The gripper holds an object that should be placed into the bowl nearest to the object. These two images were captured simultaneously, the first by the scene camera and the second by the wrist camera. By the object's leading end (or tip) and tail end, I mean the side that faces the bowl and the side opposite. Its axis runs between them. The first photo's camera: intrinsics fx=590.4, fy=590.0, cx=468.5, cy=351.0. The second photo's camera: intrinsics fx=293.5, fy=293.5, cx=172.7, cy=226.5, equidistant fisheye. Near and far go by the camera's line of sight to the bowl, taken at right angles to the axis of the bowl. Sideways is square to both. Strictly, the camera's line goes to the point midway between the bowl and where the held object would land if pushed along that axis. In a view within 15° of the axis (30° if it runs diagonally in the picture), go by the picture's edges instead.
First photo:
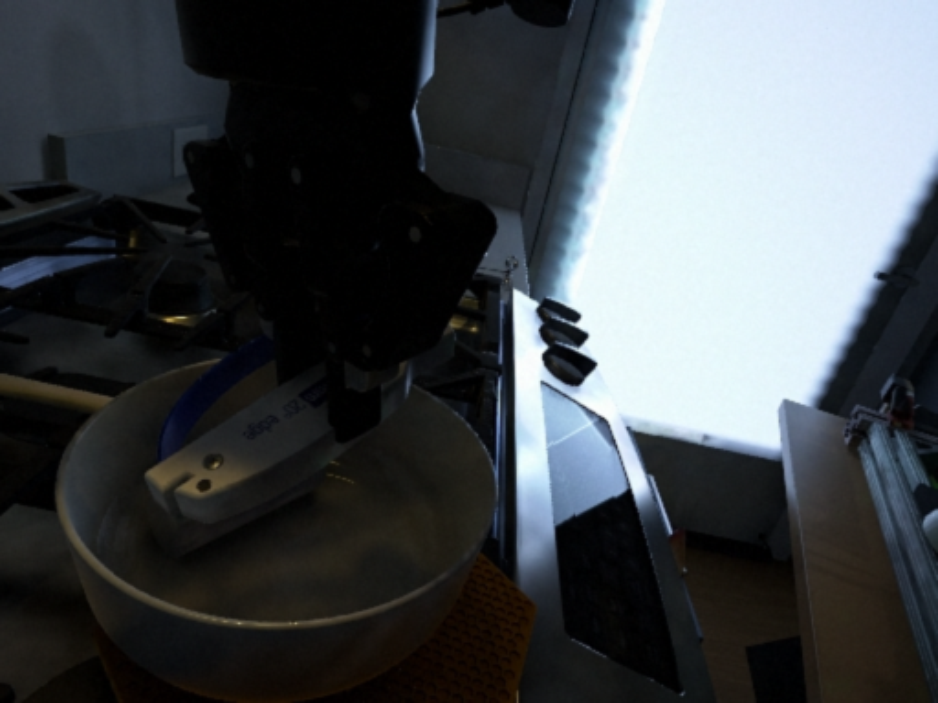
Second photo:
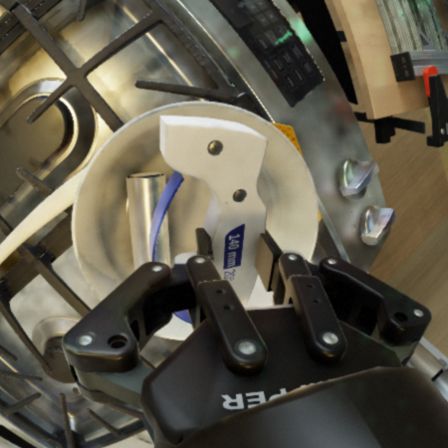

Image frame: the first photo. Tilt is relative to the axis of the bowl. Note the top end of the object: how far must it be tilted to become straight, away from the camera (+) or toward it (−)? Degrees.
15°
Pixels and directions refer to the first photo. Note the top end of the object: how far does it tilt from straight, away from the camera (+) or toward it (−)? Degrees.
-15°
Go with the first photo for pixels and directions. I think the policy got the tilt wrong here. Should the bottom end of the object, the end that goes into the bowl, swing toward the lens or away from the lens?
toward
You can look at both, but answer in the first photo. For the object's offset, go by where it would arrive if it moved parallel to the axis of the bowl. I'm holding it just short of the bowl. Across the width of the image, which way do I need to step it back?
To the left.
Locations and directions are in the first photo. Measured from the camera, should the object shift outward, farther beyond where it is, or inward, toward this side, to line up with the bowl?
Inward
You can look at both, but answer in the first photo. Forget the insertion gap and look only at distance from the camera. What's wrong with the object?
Too far from the camera.
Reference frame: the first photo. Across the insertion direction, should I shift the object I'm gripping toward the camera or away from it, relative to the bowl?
I should shift it toward the camera.
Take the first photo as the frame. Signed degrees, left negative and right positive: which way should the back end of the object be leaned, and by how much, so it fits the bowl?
+9°
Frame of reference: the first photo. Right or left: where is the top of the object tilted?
left
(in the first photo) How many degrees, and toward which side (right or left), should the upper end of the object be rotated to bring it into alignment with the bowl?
9° to the right
